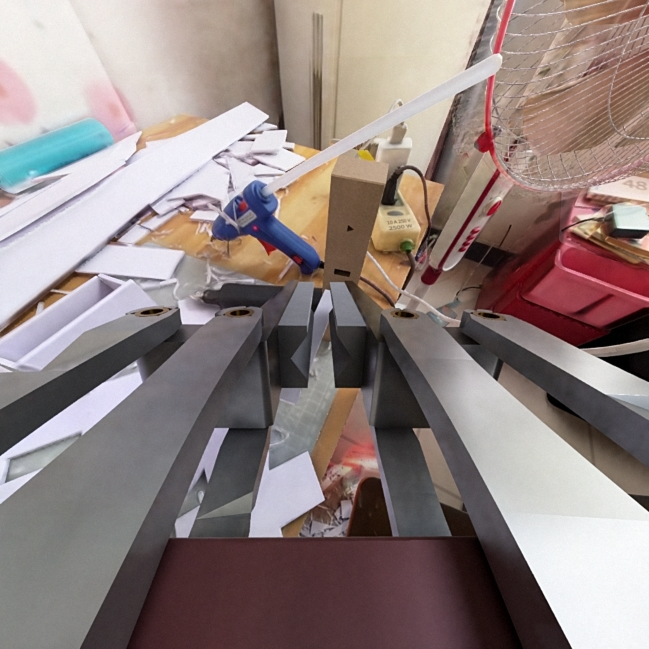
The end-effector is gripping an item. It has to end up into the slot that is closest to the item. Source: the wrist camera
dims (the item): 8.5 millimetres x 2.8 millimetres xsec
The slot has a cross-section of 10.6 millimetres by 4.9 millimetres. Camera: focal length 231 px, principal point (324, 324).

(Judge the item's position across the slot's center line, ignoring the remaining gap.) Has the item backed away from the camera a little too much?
No

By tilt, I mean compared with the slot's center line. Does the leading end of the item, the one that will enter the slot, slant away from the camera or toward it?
away

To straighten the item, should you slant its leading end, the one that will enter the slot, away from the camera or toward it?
toward

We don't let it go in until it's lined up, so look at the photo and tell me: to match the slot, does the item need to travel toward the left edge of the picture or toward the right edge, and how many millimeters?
Toward the right edge, 3 mm

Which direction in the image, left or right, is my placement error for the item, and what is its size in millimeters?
Left, 3 mm

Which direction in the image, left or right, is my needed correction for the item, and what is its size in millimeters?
Right, 3 mm

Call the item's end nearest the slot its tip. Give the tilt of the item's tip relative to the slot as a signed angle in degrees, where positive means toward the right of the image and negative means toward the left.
+5.8°

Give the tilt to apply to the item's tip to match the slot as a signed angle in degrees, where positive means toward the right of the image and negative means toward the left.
-5.8°
